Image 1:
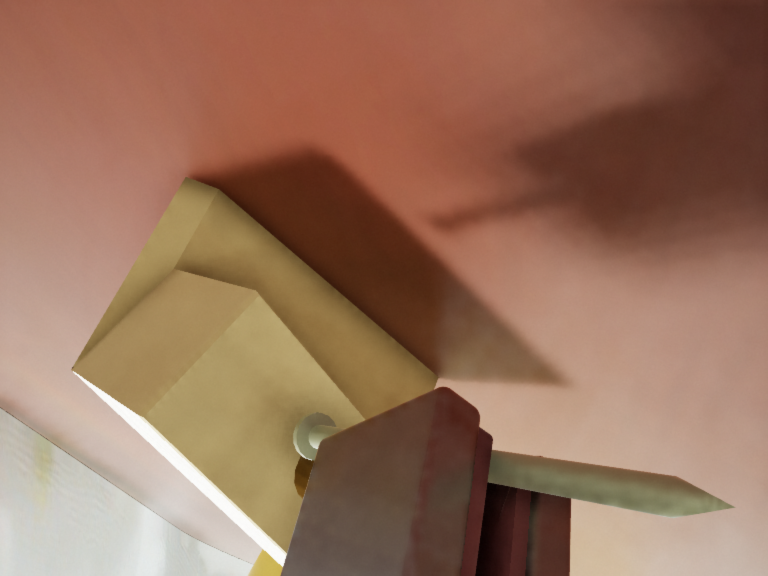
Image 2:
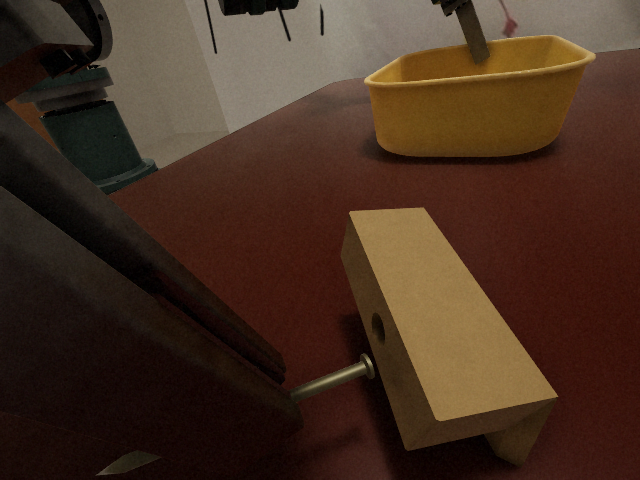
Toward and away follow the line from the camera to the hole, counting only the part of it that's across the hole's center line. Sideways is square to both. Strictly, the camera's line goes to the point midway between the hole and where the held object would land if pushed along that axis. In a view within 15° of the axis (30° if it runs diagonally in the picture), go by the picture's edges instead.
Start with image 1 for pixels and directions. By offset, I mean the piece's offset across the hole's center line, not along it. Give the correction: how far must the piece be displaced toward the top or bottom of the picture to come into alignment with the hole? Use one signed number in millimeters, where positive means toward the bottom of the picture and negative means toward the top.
+4 mm
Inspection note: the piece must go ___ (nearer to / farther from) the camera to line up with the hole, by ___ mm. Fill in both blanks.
Farther from, 8 mm
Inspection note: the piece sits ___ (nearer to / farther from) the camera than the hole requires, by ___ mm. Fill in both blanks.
Nearer to, 8 mm
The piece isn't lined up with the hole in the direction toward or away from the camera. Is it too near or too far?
Too near
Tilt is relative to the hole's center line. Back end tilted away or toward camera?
toward
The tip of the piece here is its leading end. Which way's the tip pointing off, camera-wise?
Away from the camera.
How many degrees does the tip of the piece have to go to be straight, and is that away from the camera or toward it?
8°, toward the camera
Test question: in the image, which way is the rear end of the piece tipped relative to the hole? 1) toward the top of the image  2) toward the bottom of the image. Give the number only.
1
